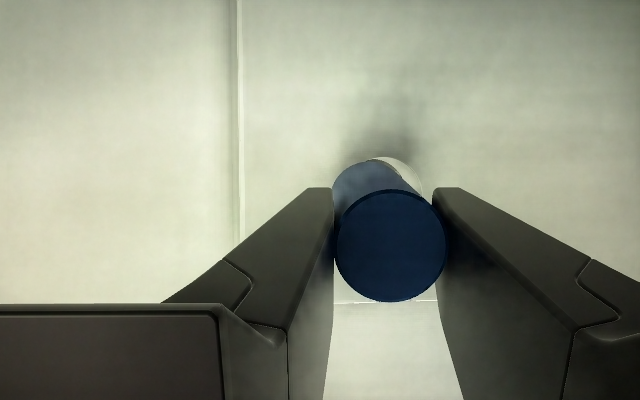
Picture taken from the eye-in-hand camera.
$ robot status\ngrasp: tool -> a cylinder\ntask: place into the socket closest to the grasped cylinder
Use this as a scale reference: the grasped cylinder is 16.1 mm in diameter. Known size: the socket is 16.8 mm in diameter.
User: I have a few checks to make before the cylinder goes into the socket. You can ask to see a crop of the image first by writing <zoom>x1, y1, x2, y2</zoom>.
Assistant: <zoom>220, 90, 530, 400</zoom>
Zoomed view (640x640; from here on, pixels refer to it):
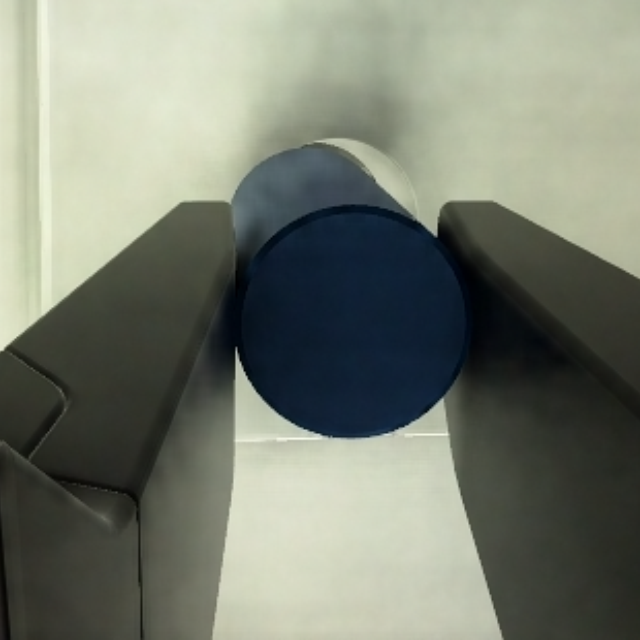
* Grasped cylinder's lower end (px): [306, 227]
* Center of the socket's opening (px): [337, 218]
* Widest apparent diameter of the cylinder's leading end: 160 px
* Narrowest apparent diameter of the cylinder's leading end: 157 px
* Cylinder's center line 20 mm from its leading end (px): [321, 257]
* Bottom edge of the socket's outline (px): [337, 298]
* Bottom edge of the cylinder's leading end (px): [305, 305]
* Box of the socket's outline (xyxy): [260, 138, 415, 298]
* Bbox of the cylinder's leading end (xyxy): [226, 147, 386, 305]
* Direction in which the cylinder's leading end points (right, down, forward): [0.00, -0.13, 0.99]
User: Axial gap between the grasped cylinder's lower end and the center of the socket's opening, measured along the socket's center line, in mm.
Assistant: Hard to tell from nearly end-on: roughly 0 to 15 mm. A look from the side would help.
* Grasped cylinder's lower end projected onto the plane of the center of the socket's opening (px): [295, 225]
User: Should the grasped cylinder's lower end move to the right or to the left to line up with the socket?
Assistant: Right
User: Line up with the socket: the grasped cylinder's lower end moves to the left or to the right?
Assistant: Right
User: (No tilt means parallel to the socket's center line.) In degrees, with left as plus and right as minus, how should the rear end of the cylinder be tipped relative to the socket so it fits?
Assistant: -7°
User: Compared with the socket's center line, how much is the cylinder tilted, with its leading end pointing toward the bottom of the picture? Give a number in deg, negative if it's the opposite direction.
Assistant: -6
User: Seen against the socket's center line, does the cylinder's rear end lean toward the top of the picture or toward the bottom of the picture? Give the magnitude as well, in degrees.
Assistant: Down, 6°
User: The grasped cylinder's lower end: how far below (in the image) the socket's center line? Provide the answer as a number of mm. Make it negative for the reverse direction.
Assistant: +0.7
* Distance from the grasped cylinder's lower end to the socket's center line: 4.6 mm
